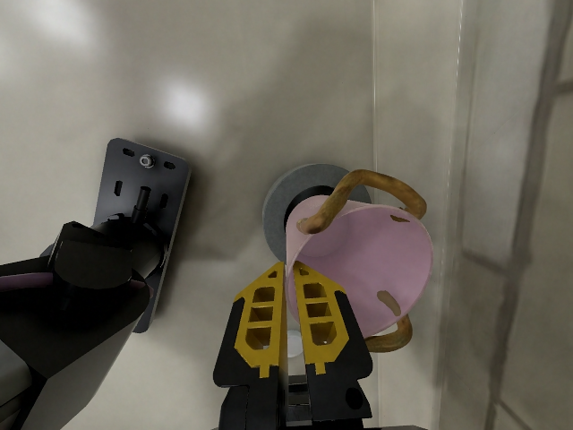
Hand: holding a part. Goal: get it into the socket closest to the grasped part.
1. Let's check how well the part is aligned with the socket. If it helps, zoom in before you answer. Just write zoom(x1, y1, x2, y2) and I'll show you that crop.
zoom(270, 140, 430, 300)
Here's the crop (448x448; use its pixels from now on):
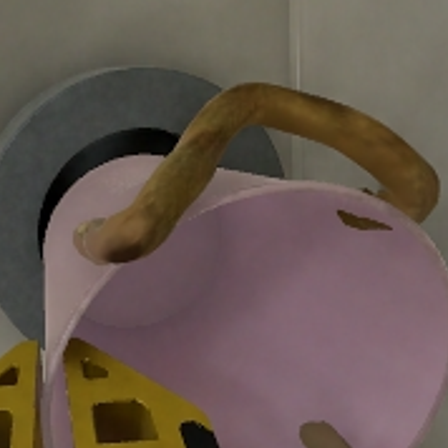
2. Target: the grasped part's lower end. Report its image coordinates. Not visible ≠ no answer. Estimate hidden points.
(135, 245)
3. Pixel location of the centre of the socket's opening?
(139, 230)
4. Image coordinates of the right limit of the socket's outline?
(236, 226)
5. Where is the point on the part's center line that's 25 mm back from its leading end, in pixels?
(159, 273)
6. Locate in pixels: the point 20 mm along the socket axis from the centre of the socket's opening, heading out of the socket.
(156, 245)
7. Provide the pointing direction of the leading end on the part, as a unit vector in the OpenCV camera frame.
[-0.17, -0.32, 0.93]
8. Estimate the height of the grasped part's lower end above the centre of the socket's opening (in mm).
6
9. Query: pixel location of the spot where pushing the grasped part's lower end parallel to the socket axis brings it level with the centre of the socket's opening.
(131, 241)
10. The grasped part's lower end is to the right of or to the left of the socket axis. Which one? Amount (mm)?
3 mm left
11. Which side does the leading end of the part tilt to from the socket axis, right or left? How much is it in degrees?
2 degrees left
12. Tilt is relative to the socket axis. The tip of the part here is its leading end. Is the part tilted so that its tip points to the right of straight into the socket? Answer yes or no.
no
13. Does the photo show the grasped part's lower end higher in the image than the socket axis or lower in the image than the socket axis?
lower
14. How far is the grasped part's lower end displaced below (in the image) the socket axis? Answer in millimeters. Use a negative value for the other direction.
4
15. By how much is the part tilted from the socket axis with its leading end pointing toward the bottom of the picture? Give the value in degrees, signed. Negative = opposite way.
-5
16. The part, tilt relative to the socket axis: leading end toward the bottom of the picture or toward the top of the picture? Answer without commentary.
up
